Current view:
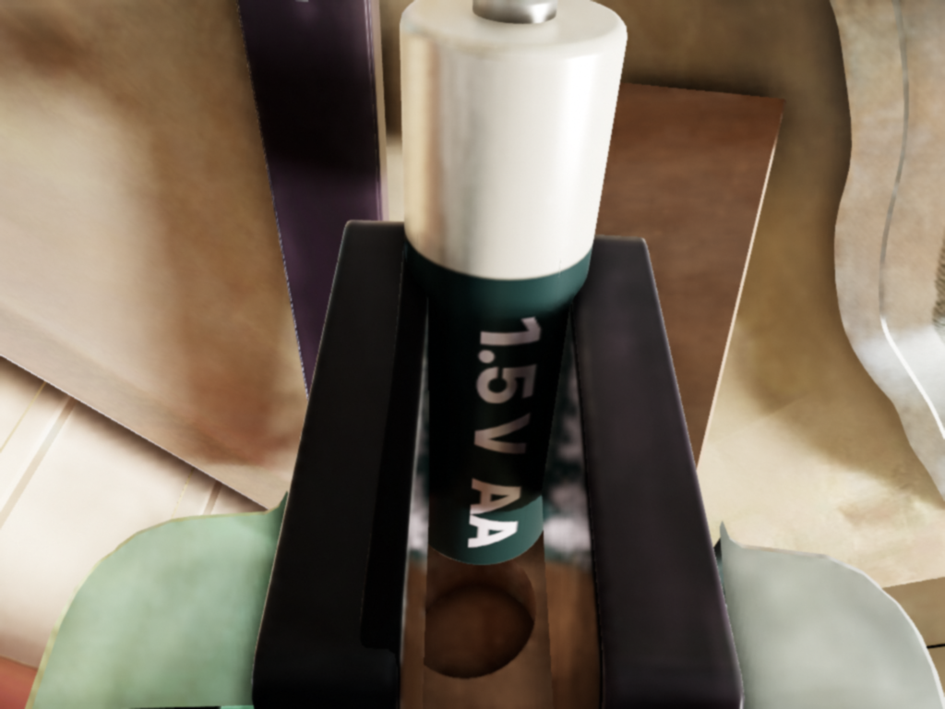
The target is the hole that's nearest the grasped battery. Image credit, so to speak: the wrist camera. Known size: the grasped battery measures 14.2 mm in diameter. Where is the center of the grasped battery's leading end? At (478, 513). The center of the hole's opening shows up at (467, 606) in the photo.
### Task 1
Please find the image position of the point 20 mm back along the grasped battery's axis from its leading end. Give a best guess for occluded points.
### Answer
(489, 368)
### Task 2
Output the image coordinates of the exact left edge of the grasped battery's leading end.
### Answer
(411, 521)
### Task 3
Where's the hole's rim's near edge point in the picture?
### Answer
(480, 676)
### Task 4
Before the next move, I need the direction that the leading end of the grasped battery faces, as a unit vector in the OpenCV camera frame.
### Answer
[-0.04, 0.77, 0.63]
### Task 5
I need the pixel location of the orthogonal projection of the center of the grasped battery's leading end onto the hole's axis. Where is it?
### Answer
(454, 555)
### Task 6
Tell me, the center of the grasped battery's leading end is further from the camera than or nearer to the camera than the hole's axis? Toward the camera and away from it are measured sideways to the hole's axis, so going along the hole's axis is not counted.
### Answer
Further
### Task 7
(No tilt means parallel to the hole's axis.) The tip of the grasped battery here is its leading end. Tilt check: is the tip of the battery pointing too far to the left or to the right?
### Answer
left
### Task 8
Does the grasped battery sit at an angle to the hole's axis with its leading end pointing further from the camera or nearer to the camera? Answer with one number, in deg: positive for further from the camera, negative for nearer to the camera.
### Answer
-7
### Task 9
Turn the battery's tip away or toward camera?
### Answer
away
